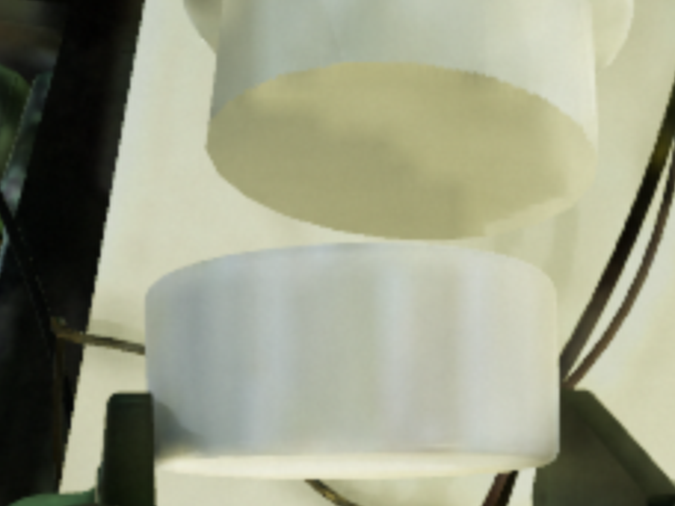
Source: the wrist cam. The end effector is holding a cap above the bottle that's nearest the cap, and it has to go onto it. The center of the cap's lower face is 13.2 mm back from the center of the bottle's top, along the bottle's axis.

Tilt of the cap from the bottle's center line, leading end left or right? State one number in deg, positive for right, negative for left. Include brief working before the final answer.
Leading end at (349, 291)
20 mm back along its center line: (352, 424)
If it were straight, that would be at (337, 420)
The difference has a component of 14.9 px right
At about 6.79 px/mm, that's 14.9 / 6.79 = 2.2 mm
Its rear end leans asin(2.2 / 20) = 6° that way, so its leading end points left
Final answer: -6
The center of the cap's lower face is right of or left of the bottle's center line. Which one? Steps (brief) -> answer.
Leading end at (349, 291), bottle at (401, 165)
Gap along the axis ≈ 13.2 mm
Pushed straight on, it lands at (355, 210)
Its miss has a component of 43.1 px left
Scale that way ≈ 6.76 px/mm
Offset = 43.1 / 6.76 = 6.4 mm
Final answer: left
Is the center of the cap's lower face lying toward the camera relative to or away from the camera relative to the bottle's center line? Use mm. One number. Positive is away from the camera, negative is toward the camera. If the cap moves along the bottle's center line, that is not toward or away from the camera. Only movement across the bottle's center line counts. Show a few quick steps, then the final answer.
Leading end at (349, 291), bottle at (401, 165)
Gap along the axis ≈ 13.2 mm
Pushed straight on, it lands at (355, 210)
Its miss has a component of 48.7 px away from the camera
Scale that way ≈ 2.85 px/mm
Offset = 48.7 / 2.85 = 17.1 mm
Final answer: +17.1
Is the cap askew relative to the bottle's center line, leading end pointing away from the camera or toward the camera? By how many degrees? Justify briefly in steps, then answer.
If it were straight, the cap would be seen about 70° from end-on
It's seen about 78° from end-on
Its rear end leans 78 - 70 = 8° away from the camera, so its leading end points toward the camera
Final answer: 8° toward
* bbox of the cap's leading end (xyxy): [144, 237, 552, 328]
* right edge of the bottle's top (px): (596, 181)
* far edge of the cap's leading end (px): (347, 328)
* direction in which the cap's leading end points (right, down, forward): [0.01, -0.99, 0.16]
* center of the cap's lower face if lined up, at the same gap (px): (397, 252)
